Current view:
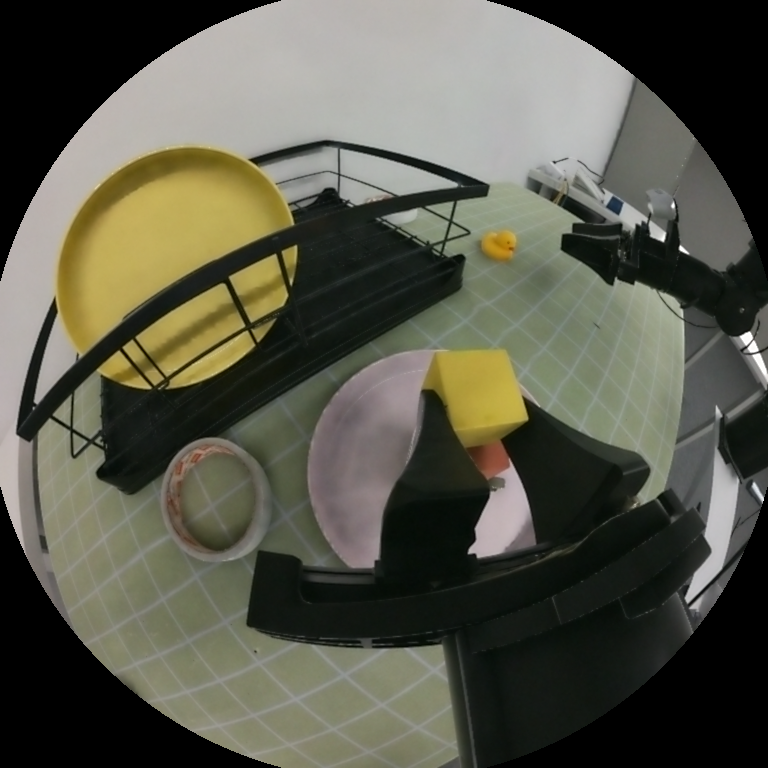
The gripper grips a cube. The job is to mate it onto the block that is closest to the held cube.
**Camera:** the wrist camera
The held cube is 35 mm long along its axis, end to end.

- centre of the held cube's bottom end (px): [458, 415]
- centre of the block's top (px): [476, 437]
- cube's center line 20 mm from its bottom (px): [471, 399]
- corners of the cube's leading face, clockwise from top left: [420, 388], [480, 383], [495, 443], [431, 452]
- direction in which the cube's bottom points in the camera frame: [-0.05, 0.45, 0.89]
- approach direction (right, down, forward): [-0.04, 0.50, 0.86]
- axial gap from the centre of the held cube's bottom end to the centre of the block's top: 0.0046 m
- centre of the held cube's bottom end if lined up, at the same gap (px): [479, 434]

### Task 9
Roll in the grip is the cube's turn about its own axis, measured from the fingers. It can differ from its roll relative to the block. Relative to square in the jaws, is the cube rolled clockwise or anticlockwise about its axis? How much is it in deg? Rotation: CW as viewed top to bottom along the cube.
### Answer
6° anticlockwise

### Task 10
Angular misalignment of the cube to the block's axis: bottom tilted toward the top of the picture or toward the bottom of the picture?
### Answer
up

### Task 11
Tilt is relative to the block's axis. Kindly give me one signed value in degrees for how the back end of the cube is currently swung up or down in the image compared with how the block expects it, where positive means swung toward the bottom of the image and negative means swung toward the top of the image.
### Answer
+3°

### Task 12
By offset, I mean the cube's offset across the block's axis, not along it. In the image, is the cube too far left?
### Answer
Yes

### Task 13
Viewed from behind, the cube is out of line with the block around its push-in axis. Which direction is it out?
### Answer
Counterclockwise

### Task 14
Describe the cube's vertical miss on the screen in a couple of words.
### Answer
Too far up
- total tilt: 3°
